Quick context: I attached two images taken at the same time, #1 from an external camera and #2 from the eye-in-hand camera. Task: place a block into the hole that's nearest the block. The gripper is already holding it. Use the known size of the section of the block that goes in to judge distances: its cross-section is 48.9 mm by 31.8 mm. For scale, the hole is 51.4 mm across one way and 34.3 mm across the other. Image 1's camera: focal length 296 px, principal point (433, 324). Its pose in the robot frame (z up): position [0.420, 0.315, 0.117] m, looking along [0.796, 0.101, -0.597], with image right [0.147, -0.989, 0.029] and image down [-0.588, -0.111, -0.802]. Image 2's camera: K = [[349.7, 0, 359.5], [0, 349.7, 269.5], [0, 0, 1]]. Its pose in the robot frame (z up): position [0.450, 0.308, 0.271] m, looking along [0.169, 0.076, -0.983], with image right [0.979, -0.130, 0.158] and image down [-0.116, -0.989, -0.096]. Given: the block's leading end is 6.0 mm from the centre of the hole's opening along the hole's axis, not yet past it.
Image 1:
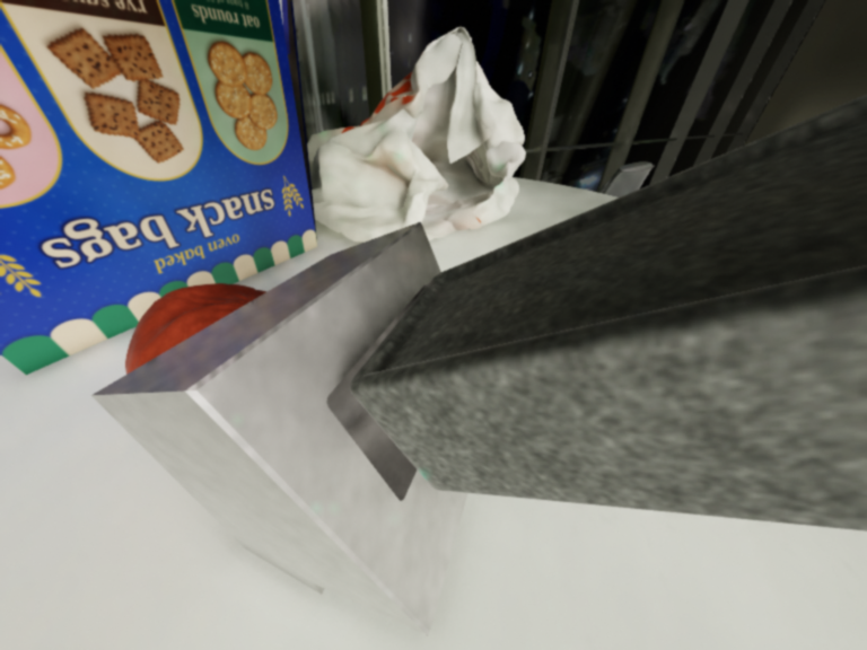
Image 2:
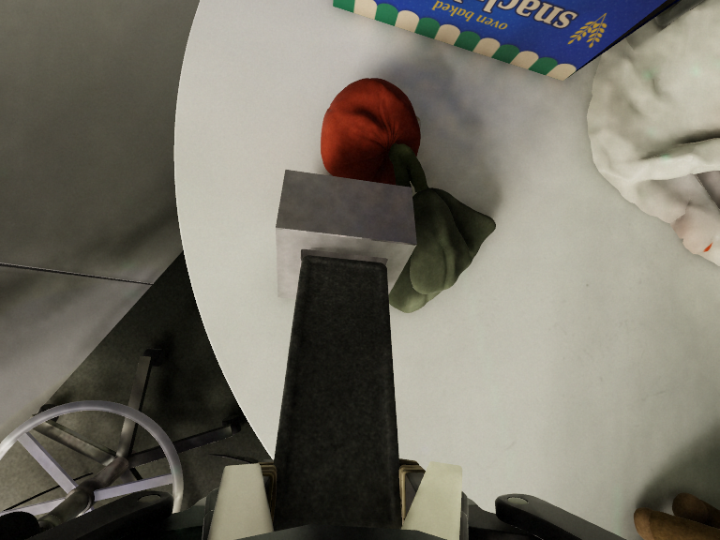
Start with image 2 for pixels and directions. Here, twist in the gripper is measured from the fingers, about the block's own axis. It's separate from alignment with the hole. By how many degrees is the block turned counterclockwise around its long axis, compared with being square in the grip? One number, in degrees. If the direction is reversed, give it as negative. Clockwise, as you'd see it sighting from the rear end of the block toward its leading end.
-6
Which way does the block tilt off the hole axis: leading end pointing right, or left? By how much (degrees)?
0°
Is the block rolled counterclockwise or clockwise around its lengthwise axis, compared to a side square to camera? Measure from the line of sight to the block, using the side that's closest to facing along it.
clockwise
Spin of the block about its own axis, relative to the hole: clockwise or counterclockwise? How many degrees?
counterclockwise, 1°
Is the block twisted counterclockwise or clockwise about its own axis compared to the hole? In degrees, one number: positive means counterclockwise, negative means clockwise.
1
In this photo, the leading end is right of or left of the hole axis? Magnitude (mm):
right, 0.4 mm
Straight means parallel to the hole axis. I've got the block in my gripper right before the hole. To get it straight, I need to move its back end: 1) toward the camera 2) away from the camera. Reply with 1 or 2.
2
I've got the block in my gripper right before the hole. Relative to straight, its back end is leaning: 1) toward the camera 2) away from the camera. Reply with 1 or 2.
1
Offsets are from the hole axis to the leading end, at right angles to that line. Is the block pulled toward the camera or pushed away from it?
pulled
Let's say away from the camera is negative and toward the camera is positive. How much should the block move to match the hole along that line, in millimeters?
-3.3 mm
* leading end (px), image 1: (430, 366)
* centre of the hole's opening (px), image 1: (416, 376)
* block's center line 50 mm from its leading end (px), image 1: (669, 318)
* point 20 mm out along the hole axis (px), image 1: (485, 372)
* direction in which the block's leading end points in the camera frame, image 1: [-0.79, 0.23, 0.56]
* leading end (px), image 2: (342, 274)
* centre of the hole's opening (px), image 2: (341, 269)
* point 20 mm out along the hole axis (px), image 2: (340, 298)
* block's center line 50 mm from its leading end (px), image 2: (339, 351)
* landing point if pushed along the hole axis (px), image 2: (342, 266)
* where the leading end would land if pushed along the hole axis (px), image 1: (411, 367)
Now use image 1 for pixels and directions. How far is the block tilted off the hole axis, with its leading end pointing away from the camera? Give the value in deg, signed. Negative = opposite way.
6
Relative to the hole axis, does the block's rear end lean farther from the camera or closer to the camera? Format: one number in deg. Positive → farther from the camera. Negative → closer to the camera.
-6
